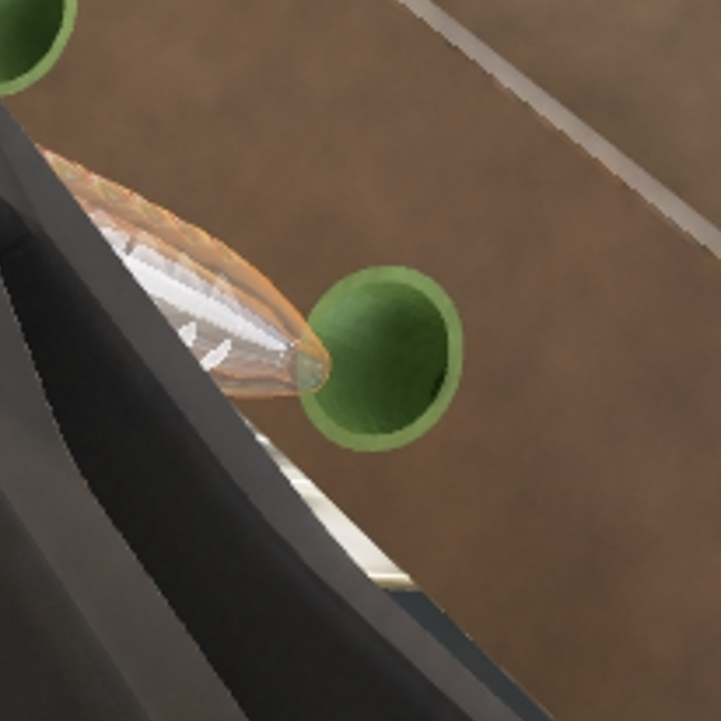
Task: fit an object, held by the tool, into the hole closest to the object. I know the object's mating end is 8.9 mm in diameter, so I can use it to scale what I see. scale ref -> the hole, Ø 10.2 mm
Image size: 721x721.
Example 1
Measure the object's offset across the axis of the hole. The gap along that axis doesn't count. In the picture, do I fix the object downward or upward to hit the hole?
Fix it upward in the picture.

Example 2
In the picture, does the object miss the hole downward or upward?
It misses downward in the picture.

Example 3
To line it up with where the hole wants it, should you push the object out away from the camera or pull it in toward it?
Pull in

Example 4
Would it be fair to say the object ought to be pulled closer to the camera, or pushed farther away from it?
pulled

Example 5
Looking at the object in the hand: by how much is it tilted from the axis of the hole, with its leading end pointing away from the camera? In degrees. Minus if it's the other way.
4

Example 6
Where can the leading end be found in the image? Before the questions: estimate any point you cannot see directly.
(305, 366)

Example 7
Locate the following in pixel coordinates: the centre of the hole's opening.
(378, 357)

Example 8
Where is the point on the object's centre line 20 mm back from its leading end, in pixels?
(160, 299)

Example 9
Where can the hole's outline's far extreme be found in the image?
(316, 330)

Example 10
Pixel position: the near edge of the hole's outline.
(442, 385)

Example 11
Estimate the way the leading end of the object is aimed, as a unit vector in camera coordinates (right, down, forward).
[0.44, 0.30, 0.84]

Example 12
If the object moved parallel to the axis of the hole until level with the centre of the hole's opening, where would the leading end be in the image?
(356, 388)

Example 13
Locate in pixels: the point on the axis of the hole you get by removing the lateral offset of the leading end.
(328, 334)
